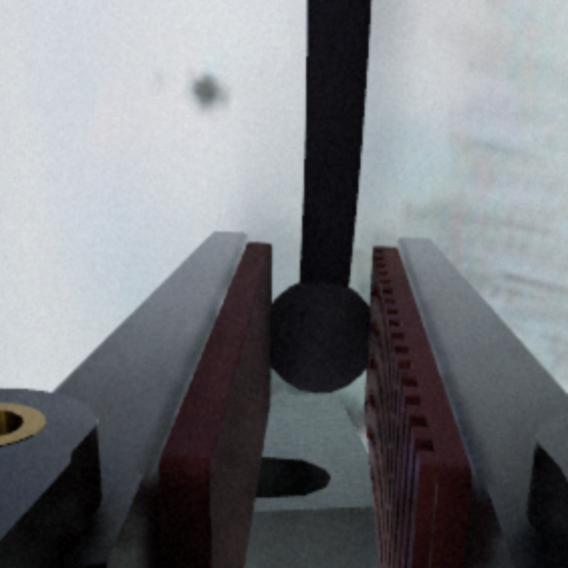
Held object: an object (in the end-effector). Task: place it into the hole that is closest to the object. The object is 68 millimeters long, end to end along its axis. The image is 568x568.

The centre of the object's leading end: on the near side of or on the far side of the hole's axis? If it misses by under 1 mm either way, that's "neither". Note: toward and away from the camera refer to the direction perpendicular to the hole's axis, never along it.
near side
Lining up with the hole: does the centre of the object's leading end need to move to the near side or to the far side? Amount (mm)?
6 mm to the far side
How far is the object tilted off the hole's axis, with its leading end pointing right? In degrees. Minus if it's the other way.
0
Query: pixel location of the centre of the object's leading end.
(318, 393)
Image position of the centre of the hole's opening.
(262, 476)
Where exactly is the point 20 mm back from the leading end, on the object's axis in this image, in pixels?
(322, 233)
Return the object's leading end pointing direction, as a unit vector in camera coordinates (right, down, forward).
[-0.03, 0.93, 0.35]
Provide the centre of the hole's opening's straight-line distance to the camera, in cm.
13.6 cm
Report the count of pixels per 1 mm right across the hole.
7.2
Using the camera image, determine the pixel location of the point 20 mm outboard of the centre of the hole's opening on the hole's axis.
(261, 335)
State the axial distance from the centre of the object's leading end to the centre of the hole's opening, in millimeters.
14
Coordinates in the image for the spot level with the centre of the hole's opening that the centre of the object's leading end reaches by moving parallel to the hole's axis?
(316, 494)
